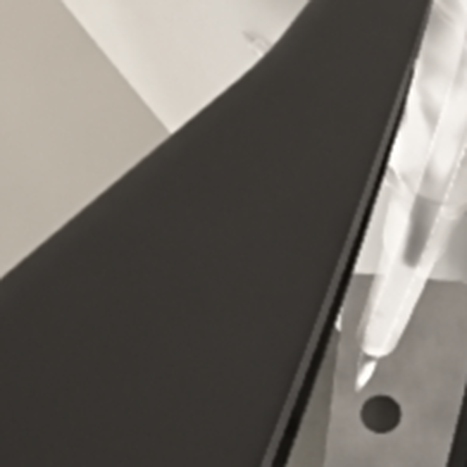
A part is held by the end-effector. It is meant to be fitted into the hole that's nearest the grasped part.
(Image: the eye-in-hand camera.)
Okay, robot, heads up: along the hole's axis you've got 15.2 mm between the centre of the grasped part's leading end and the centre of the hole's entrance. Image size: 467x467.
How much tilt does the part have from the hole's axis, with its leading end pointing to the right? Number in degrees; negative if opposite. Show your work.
Leading end at (360, 379)
50 mm back along its center line: (423, 213)
If it were straight, that would be at (381, 237)
The difference has a component of 37.1 px to the right
At about 9.11 px/mm, that's 37.1 / 9.11 = 4.1 mm
Its tail end leans asin(4.1 / 50) = 5° that way, so its leading end points to the left
Answer: -5
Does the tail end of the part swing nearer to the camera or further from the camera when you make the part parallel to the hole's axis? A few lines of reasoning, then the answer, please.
Leading end at (360, 379)
50 mm back along its center line: (423, 213)
If it were straight, that would be at (381, 237)
The difference has a component of 32.8 px further from the camera
At about 8.02 px/mm, that's 32.8 / 8.02 = 4.1 mm
Its tail end leans asin(4.1 / 50) = 5° that way, so its leading end points nearer to the camera
Answer: nearer
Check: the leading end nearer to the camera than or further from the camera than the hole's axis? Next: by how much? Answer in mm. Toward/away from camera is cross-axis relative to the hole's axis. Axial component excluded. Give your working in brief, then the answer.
Leading end at (360, 379), hole at (381, 414)
Gap along the axis ≈ 15.2 mm
Pushed straight in, it lands at (355, 406)
Its miss has a component of 3.1 px further from the camera
Scale that way ≈ 5.39 px/mm
Offset = 3.1 / 5.39 = 0.6 mm
Answer: further, 0.6 mm
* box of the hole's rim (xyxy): [360, 394, 401, 433]
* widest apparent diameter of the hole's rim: 42 px
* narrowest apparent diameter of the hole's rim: 39 px
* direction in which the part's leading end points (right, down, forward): [-0.05, 0.64, 0.76]
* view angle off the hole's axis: 16 degrees
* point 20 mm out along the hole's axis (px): (390, 379)
